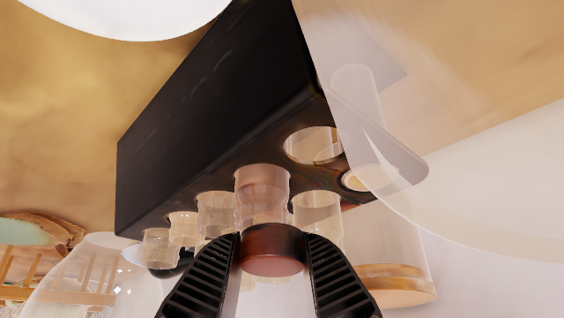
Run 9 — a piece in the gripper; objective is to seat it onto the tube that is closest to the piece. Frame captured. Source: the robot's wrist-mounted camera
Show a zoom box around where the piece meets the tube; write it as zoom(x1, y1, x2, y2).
zoom(210, 160, 360, 310)
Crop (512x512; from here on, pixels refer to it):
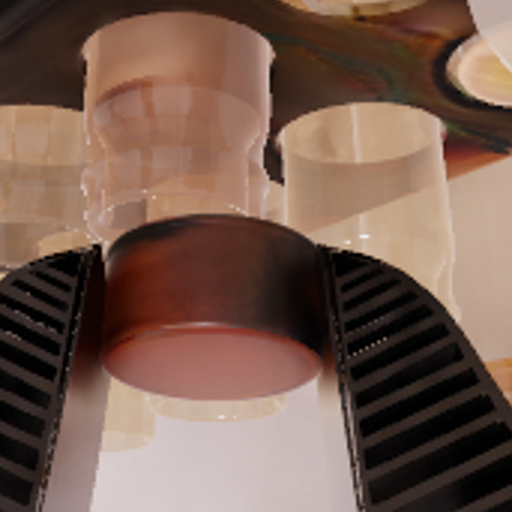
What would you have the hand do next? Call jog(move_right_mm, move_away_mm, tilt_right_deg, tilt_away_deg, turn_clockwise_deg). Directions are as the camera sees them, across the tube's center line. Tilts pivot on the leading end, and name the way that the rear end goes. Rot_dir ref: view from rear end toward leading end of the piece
jog(-5.9, 1.9, 2, 5, 0)
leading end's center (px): (215, 261)
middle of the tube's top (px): (174, 227)
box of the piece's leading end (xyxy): [105, 212, 325, 303]
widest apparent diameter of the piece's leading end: 220 px
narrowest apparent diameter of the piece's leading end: 92 px
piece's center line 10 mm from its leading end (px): (213, 332)
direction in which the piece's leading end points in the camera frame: [0.01, -0.79, 0.61]
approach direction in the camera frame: [-0.01, -0.84, 0.54]
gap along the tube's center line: 6 mm
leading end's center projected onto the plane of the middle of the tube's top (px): (215, 223)
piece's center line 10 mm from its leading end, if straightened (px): (215, 334)
